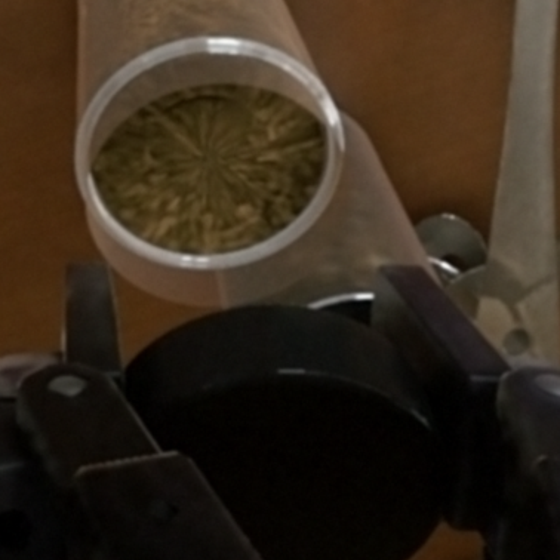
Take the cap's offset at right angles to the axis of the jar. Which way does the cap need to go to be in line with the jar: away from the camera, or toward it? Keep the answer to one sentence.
It needs to go toward the camera.

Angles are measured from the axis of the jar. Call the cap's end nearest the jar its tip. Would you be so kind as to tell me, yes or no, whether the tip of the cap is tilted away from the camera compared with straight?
No
